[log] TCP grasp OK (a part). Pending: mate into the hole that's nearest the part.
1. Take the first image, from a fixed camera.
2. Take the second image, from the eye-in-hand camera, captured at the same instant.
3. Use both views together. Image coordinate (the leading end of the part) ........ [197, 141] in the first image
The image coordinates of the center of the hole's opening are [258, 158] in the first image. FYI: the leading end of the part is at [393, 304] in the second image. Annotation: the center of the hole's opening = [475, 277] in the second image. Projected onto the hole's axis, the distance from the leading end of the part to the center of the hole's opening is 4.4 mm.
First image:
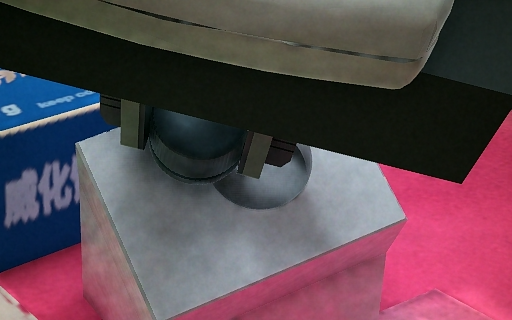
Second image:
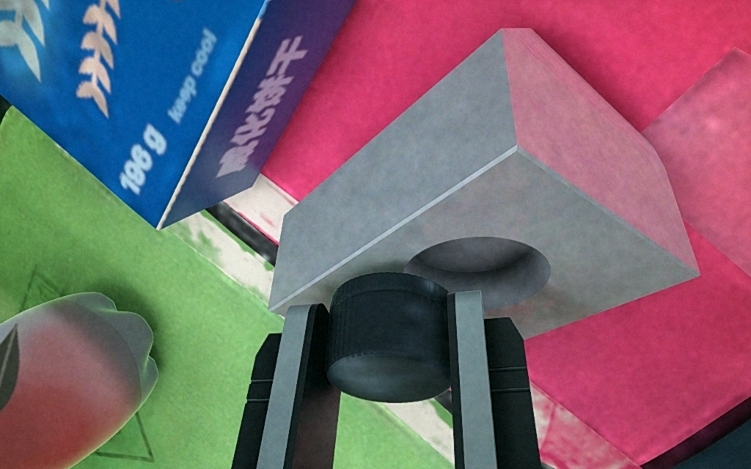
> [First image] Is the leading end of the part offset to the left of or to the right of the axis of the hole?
left
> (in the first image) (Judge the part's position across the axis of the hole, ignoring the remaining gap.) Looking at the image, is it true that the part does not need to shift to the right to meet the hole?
No
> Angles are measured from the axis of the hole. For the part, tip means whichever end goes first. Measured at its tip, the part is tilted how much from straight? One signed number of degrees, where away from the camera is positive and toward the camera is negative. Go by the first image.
-3°
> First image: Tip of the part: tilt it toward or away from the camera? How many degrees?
Away, 3°
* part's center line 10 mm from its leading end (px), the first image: [199, 126]
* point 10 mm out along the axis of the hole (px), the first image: [262, 145]
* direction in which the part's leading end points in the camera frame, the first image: [-0.12, 0.43, 0.89]
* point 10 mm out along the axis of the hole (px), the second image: [478, 319]
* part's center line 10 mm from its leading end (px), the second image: [392, 344]
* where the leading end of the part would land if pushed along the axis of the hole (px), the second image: [393, 287]
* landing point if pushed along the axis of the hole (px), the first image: [196, 147]
